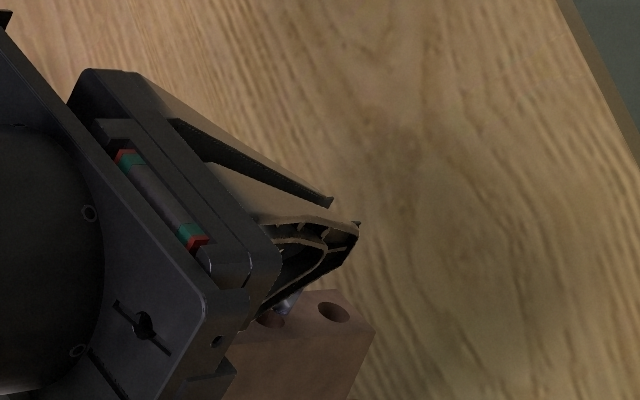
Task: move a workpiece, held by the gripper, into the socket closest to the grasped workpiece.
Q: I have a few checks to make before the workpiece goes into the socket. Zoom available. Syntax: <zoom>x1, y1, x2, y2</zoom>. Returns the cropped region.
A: <zoom>230, 270, 330, 370</zoom>
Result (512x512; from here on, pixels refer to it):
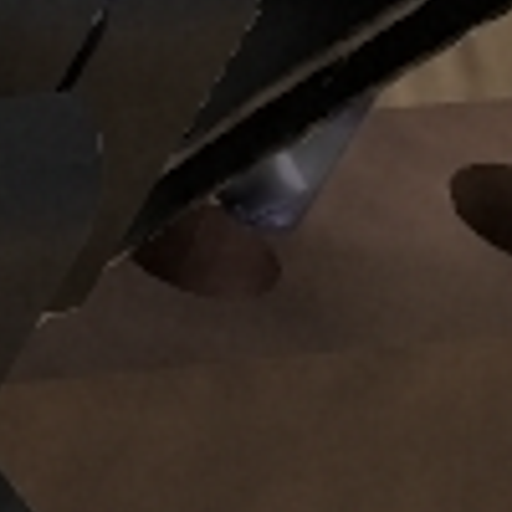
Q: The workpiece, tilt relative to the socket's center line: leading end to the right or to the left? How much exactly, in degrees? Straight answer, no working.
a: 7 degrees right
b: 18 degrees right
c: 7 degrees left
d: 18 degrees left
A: c
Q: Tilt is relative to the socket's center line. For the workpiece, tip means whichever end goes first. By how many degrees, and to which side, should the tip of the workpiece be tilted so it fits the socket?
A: 7° to the right
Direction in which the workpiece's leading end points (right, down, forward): [-0.44, 0.73, 0.52]
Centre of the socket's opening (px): (194, 244)
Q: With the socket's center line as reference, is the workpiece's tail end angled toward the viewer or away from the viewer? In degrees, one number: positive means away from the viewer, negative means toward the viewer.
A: -6
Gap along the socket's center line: 2.3 mm
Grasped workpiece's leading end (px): (253, 203)
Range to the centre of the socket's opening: 43.5 cm
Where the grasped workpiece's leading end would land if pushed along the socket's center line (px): (238, 237)
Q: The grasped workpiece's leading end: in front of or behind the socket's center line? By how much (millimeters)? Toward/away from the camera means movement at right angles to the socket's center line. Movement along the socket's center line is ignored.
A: 2.4 mm behind
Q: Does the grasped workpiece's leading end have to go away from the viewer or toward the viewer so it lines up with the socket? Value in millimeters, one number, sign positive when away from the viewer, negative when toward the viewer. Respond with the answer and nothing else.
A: -2.4
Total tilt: 9 degrees
